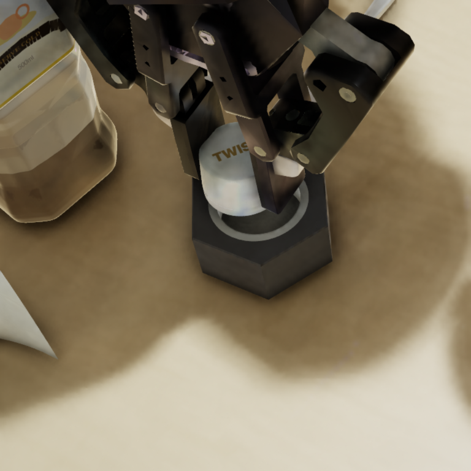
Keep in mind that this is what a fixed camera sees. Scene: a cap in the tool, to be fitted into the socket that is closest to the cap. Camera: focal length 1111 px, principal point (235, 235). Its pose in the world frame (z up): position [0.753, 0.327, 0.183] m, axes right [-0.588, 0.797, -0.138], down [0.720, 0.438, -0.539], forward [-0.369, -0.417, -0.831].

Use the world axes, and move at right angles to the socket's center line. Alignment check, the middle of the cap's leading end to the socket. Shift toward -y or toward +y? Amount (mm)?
+y, 8 mm
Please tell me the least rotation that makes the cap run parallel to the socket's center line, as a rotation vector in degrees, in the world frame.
[0, 2, 0]
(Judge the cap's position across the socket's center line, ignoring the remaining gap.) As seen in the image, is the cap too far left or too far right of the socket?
Too far left
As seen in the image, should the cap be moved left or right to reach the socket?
Right
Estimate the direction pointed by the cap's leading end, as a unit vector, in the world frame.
[0.03, 0.00, -1.00]
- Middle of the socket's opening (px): (258, 199)
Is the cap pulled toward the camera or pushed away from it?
pushed
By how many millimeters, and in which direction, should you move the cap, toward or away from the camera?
6 mm toward the camera
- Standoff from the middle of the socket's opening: 4 mm
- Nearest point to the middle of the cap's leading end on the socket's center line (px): (257, 194)
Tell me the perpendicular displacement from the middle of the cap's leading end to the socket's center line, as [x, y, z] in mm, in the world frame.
[1.4, 7.5, 0.0]
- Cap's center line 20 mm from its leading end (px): (238, 152)
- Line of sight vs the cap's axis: 38°
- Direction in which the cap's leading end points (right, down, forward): [0.11, 0.56, 0.82]
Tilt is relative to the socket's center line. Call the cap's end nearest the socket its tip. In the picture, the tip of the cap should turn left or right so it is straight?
right
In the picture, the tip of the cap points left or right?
left
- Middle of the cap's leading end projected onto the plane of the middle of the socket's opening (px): (245, 189)
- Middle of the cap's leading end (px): (243, 184)
